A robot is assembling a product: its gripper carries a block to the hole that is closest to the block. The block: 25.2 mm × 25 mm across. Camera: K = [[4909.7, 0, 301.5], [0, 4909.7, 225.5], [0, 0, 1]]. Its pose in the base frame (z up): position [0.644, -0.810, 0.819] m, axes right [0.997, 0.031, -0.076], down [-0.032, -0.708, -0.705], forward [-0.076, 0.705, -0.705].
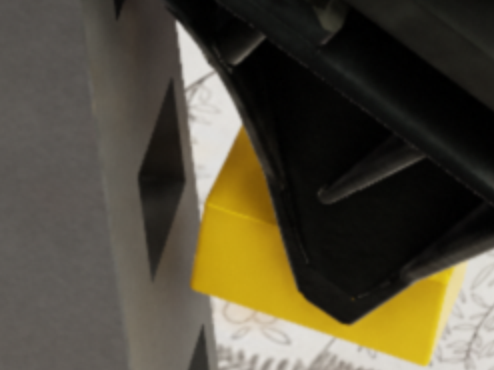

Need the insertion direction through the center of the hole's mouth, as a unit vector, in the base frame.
[-0.98, 0.18, 0.00]

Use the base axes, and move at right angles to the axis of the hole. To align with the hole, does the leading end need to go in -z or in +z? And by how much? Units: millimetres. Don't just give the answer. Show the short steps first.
Move down in the image ≈ -3.6 mm, along [-0.13, -0.70, -0.70]
Move away from the camera ≈ -6.6 mm, along [0.13, 0.69, -0.72]
z: -3.6 × -0.7 + -6.6 × -0.72 = 7.3 mm
Answer: +z, 7.3 mm

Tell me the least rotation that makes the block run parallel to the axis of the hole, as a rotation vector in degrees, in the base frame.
[-2, -12, 6]

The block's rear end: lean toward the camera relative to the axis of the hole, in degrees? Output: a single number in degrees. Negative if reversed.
-5

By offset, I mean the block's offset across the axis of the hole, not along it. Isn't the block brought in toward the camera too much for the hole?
No

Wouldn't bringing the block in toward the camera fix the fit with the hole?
Yes

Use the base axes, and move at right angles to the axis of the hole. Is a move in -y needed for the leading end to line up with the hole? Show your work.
Move down in the image ≈ -3.6 mm, along [-0.13, -0.70, -0.70]
Move away from the camera ≈ -6.6 mm, along [0.13, 0.69, -0.72]
y: -3.6 × -0.7 + -6.6 × 0.69 = -2.0 mm
Answer: Yes

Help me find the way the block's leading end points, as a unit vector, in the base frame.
[-0.94, 0.27, 0.21]
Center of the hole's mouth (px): (162, 179)
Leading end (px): (215, 203)
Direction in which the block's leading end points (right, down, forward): [-0.94, -0.31, 0.12]
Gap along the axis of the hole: 9.7 mm
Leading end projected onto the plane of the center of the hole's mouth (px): (168, 198)
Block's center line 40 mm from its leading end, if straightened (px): (415, 223)
